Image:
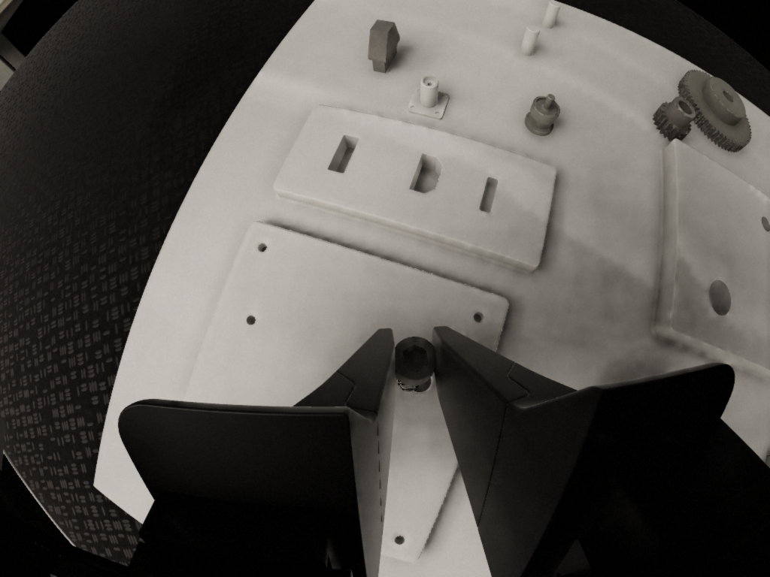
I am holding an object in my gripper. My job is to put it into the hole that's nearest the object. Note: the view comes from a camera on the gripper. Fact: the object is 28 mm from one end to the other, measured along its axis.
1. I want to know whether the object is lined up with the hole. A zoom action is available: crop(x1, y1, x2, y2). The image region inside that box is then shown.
crop(350, 350, 450, 450)
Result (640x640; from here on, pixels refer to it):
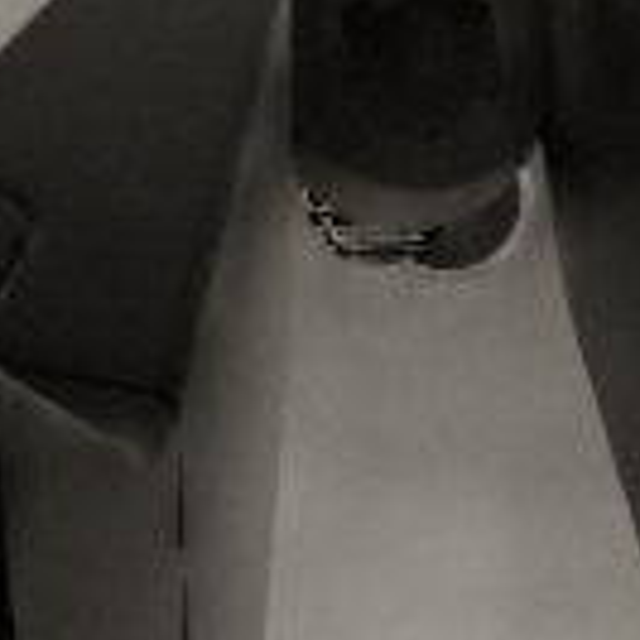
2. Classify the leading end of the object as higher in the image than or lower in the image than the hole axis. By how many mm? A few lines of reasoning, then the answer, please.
Leading end at (374,192), hole at (453,200)
Gap along the axis ≈ 4.9 mm
Pushed straight in, it lands at (374,190)
Its miss has a component of 10.4 px up in the image
Scale that way ≈ 17.55 px/mm
Offset = 10.4 / 17.55 = 0.6 mm
Answer: Higher, 0.6 mm
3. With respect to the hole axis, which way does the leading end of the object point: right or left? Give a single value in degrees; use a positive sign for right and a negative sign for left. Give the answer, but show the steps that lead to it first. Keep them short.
Leading end at (374,192)
20 mm back along its center line: (404,97)
If it were straight, that would be at (376,200)
The difference has a component of 28.8 px right
At about 21.62 px/mm, that's 28.8 / 21.62 = 1.3 mm
Its tail end leans asin(1.3 / 20) = 4° that way, so its leading end points left
Answer: -4
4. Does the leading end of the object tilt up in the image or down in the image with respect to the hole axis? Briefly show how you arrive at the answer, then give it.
Leading end at (374,192)
20 mm back along its center line: (404,97)
If it were straight, that would be at (376,200)
The difference has a component of 102.5 px up in the image
At about 21.44 px/mm, that's 102.5 / 21.44 = 4.8 mm
Its tail end leans asin(4.8 / 20) = 14° that way, so its leading end points down in the image
Answer: Down
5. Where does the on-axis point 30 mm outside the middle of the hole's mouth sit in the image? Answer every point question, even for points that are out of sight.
(477,215)
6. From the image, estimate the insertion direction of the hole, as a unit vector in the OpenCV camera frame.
[0.06, 0.23, 0.97]
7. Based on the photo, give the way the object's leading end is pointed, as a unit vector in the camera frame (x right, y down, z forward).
[-0.01, 0.45, 0.89]
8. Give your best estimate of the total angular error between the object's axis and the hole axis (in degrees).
14 deg
